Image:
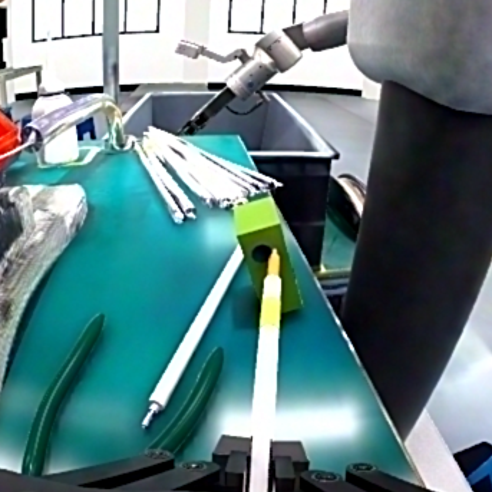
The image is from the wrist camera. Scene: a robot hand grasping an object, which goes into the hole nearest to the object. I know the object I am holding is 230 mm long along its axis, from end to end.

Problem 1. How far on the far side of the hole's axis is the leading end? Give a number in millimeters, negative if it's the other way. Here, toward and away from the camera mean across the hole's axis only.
-1.9

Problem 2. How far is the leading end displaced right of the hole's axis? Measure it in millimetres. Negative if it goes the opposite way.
6.6

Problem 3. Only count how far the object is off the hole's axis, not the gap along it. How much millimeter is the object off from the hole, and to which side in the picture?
6.6 mm to the right

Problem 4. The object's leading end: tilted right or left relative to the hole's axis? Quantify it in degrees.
Right, 9.9°

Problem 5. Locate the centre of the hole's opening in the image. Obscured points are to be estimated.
(262, 253)

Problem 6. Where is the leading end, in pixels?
(274, 250)

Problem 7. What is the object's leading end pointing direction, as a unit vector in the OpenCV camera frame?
[0.05, -0.49, 0.87]

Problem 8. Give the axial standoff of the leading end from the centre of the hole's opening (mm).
2.7 mm

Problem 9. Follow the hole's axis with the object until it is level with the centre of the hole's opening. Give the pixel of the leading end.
(274, 248)

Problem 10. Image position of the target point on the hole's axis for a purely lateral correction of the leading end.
(262, 256)
